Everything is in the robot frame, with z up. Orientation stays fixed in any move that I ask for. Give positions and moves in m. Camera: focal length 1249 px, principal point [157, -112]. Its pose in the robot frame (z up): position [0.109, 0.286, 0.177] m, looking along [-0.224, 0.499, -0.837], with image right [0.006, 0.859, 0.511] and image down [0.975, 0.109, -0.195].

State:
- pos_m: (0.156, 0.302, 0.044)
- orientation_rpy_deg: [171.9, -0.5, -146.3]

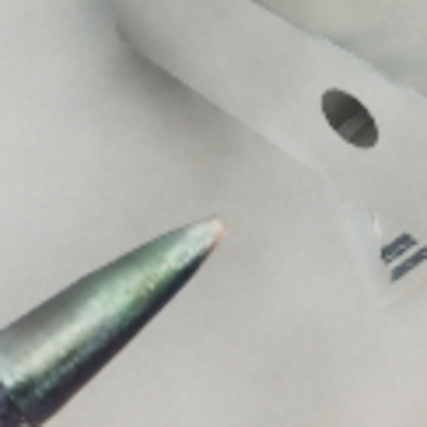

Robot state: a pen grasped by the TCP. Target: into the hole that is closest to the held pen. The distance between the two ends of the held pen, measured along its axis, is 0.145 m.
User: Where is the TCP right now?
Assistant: (0.156, 0.302, 0.044)
